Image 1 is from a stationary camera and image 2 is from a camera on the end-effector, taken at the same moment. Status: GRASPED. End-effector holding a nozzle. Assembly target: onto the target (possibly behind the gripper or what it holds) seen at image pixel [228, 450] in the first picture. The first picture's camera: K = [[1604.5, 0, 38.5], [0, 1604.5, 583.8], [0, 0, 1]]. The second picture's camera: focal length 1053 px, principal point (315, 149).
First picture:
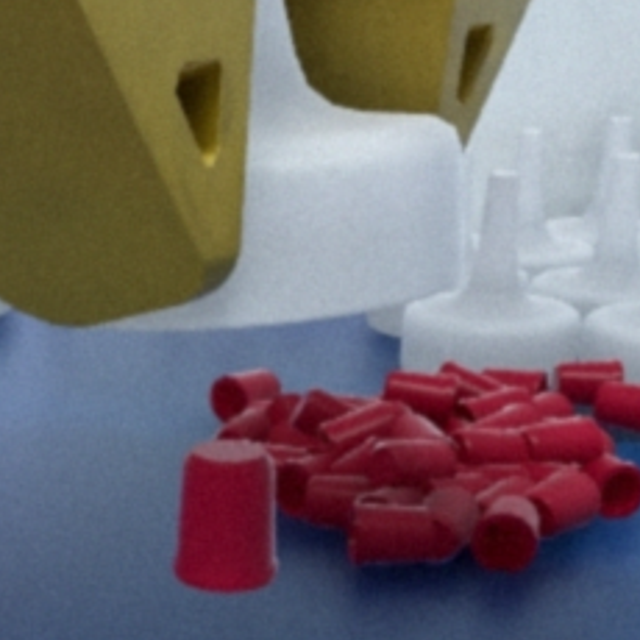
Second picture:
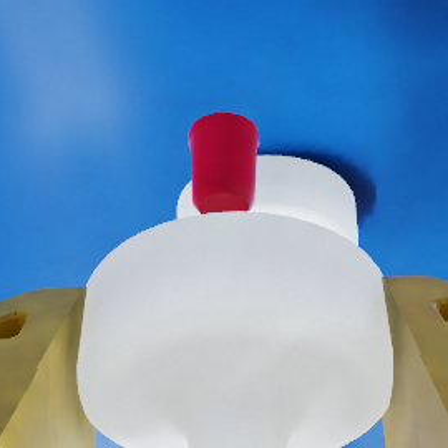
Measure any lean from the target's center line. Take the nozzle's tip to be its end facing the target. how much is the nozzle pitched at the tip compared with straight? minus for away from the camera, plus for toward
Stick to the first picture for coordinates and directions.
+3°

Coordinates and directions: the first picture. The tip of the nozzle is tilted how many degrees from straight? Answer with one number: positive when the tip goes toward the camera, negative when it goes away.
+3°

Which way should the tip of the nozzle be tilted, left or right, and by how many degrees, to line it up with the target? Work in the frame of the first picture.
Left, 5 degrees

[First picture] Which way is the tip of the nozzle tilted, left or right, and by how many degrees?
Right, 5 degrees

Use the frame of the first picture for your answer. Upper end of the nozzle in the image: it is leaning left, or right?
left

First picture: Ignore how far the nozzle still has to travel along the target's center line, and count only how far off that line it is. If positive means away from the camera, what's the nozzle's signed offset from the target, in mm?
+1.1 mm

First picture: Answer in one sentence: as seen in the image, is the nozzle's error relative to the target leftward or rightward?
Its error is rightward.
